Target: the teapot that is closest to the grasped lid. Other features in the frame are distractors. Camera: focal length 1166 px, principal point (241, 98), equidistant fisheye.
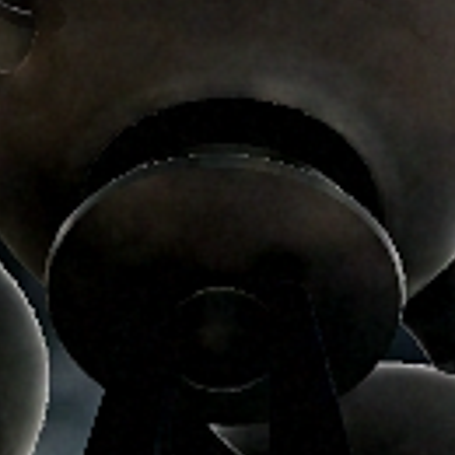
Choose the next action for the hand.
Move the grasped lid 2.7 mm towards the camera. Then push it straight in.
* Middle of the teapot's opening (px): (228, 223)
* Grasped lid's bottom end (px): (226, 253)
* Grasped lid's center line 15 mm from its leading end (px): (222, 335)
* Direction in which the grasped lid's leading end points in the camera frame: [0.03, -0.55, 0.84]
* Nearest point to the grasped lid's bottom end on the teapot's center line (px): (227, 238)
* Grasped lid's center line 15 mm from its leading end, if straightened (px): (223, 337)
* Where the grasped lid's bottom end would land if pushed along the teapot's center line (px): (227, 238)
